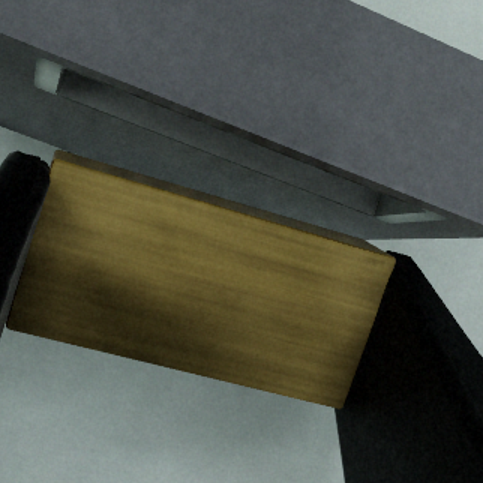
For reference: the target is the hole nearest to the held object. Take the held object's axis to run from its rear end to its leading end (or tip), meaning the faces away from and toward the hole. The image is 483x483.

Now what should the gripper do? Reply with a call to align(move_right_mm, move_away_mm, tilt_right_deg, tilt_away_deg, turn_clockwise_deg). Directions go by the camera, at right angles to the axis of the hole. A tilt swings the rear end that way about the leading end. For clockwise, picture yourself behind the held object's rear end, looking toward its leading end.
align(-0.8, -1.8, -1, -14, 0)

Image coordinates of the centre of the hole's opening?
[237, 151]

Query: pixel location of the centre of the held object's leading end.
[225, 202]

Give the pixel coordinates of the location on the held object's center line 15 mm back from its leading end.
[197, 287]

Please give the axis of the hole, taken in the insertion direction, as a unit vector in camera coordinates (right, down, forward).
[0.32, -0.94, 0.10]

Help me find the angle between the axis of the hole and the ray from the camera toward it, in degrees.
78 deg

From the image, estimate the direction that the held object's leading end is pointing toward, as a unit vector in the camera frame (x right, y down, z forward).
[0.30, -0.94, -0.15]

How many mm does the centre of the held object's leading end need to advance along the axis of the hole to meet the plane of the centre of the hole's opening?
8 mm
